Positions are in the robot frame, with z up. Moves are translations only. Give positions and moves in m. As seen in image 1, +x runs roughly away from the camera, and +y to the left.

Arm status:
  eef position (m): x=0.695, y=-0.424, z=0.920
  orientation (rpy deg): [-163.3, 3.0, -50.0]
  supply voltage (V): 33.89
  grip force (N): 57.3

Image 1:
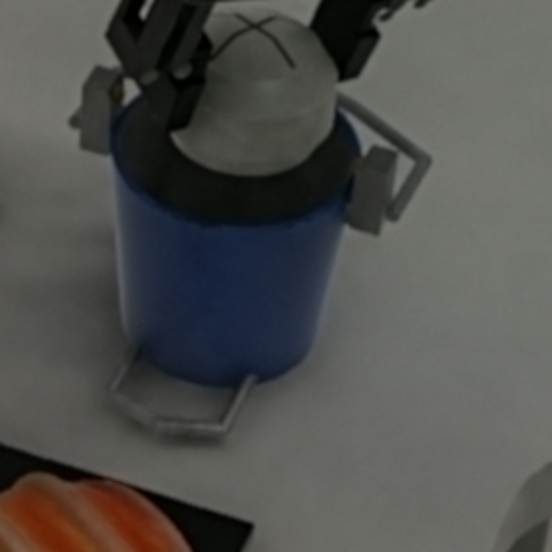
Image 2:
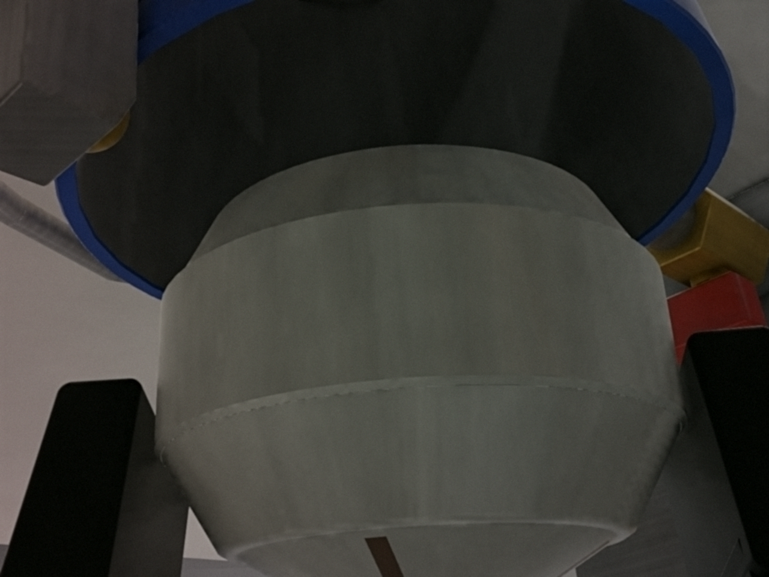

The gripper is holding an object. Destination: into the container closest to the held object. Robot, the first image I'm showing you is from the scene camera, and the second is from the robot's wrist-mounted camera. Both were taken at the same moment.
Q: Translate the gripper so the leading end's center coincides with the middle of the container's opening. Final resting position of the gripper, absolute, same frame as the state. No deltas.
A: x=0.697, y=-0.422, z=0.914
